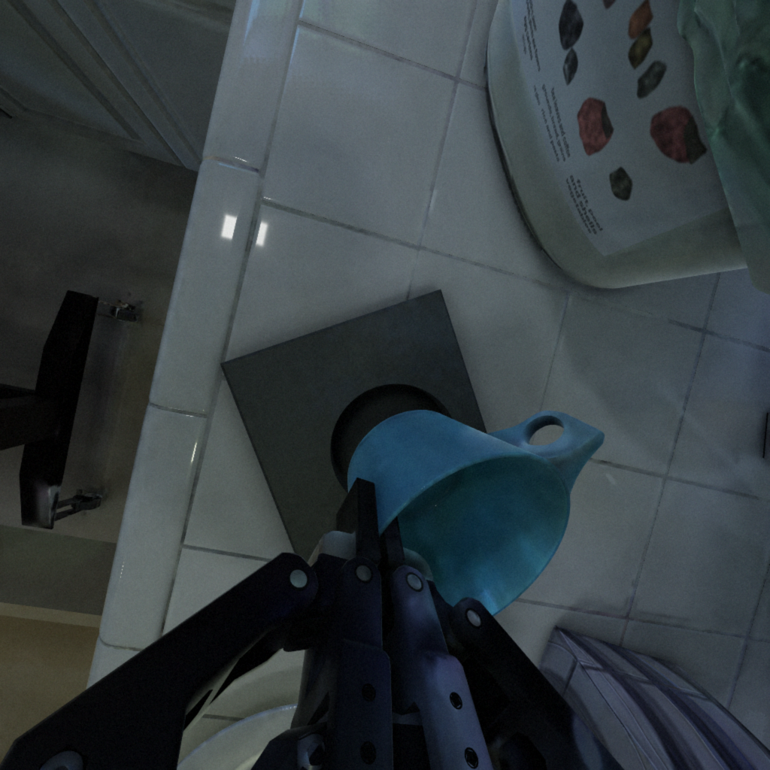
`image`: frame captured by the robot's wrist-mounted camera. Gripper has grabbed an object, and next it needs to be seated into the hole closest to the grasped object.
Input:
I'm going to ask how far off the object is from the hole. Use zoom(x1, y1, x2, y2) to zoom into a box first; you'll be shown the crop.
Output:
zoom(200, 340, 520, 660)
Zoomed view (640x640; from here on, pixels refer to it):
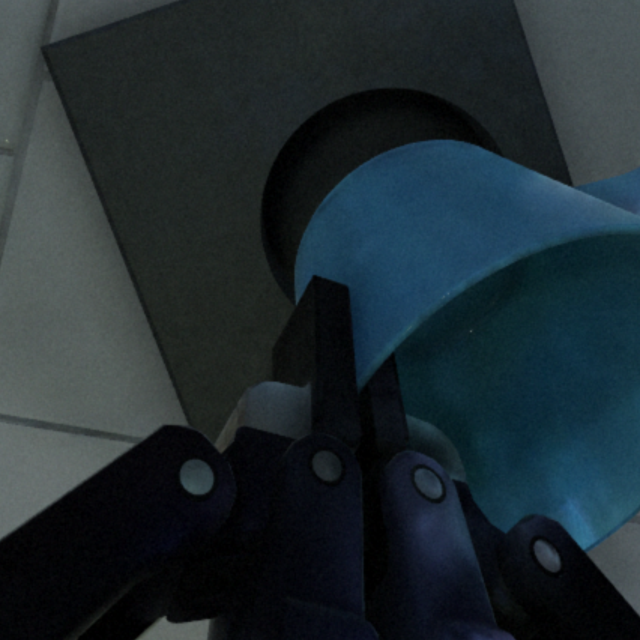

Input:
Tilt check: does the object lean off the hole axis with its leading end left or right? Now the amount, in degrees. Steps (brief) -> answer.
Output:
Leading end at (411, 246)
50 mm back along its center line: (505, 379)
If it were straight, that would be at (454, 312)
The difference has a component of 58.1 px right
At about 4.6 px/mm, that's 58.1 / 4.6 = 12.6 mm
Its rear end leans asin(12.6 / 50) = 15° that way, so its leading end points left
Answer: 15 deg left

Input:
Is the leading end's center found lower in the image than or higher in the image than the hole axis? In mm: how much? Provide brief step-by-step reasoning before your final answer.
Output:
Leading end at (411, 246), hole at (391, 217)
Gap along the axis ≈ 19.5 mm
Pushed straight in, it lands at (399, 228)
Its miss has a component of 11.4 px toward the bottom of the picture
Scale that way ≈ 3.29 px/mm
Offset = 11.4 / 3.29 = 3.5 mm
Answer: 3.5 mm lower

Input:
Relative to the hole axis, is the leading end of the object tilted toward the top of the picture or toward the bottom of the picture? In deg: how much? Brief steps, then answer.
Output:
Leading end at (411, 246)
50 mm back along its center line: (505, 379)
If it were straight, that would be at (454, 312)
The difference has a component of 79.3 px toward the bottom of the picture
At about 4.6 px/mm, that's 79.3 / 4.6 = 17.2 mm
Its rear end leans asin(17.2 / 50) = 20° that way, so its leading end points toward the top of the picture
Answer: 20 deg up

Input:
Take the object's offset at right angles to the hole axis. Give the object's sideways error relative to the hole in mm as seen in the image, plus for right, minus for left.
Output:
+2.4 mm

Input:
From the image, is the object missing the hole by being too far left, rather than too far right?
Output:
No

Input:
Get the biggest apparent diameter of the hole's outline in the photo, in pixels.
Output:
260

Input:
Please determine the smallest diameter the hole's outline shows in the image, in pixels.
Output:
250

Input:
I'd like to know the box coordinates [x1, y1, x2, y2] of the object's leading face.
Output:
[294, 137, 517, 343]

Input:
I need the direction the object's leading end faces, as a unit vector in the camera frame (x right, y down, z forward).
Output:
[-0.36, -0.40, 0.84]

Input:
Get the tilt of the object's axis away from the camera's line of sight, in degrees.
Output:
44

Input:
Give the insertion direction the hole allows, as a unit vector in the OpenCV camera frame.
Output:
[-0.12, -0.06, 0.99]

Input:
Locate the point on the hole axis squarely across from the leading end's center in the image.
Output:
(402, 234)
